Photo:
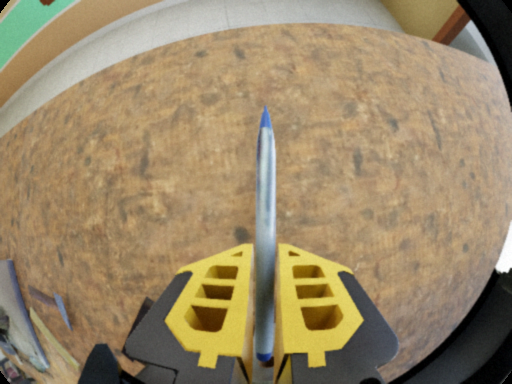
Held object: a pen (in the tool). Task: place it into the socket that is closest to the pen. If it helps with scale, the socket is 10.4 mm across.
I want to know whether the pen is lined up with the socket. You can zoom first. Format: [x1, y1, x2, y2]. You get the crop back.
[210, 284, 310, 384]
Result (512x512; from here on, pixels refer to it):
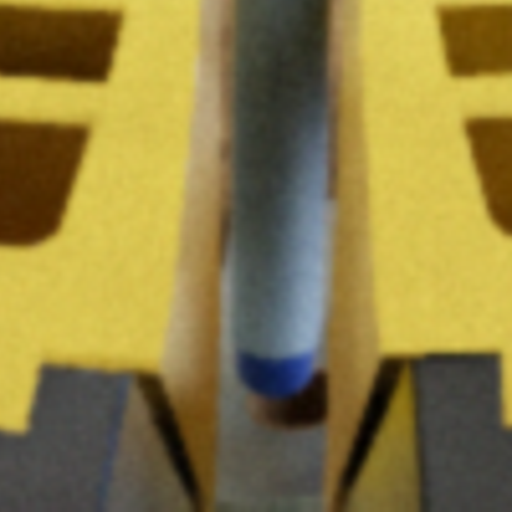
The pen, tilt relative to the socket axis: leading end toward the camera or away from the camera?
away
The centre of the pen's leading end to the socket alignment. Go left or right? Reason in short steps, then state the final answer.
Leading end at [274, 381], socket at [301, 398]
Gap along the axis ≈ 2.3 mm
Pushed straight in, it lands at [277, 396]
Its miss has a component of 23.3 px left
Scale that way ≈ 9.45 px/mm
Offset = 23.3 / 9.45 = 2.5 mm
Answer: right
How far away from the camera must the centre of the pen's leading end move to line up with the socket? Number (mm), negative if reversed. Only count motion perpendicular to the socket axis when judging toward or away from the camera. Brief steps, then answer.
Leading end at [274, 381], socket at [301, 398]
Gap along the axis ≈ 2.3 mm
Pushed straight in, it lands at [277, 396]
Its miss has a component of 6.0 px away from the camera
Scale that way ≈ 5.36 px/mm
Offset = 6.0 / 5.36 = 1.1 mm
Answer: -1.1
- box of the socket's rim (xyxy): [251, 370, 350, 427]
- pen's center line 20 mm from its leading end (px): [277, 236]
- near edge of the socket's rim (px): [307, 426]
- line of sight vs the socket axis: 51°
